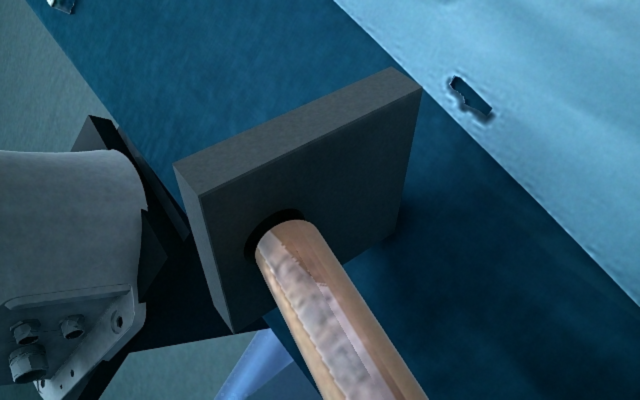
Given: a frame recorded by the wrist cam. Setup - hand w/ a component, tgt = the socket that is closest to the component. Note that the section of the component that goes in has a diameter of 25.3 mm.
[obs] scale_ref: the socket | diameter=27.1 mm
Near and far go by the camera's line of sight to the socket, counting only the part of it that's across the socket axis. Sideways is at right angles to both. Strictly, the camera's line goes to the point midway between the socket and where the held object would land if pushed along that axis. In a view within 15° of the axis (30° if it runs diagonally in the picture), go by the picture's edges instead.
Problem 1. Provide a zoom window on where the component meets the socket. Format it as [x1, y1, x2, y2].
[160, 110, 450, 400]
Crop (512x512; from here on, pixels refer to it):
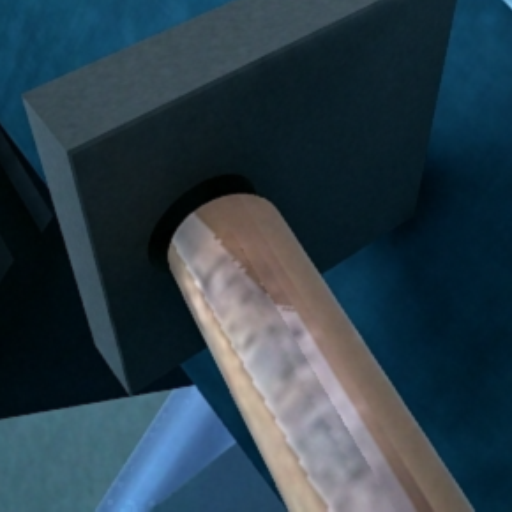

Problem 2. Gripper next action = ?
Tilt the component's tail end 9° to the right and 9° further from the camera, pivoting on its leading end. Shift the component 2 mm to the left and 2 mm nearer to the camera. Then slide it straight in.
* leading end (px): x=221, y=234
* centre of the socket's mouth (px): x=203, y=225
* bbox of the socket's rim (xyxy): [147, 174, 255, 274]
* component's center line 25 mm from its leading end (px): x=271, y=322
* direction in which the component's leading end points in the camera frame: [-0.43, -0.61, 0.67]
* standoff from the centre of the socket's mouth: 3 mm
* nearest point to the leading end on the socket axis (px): x=212, y=235
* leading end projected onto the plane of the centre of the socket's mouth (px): x=212, y=223
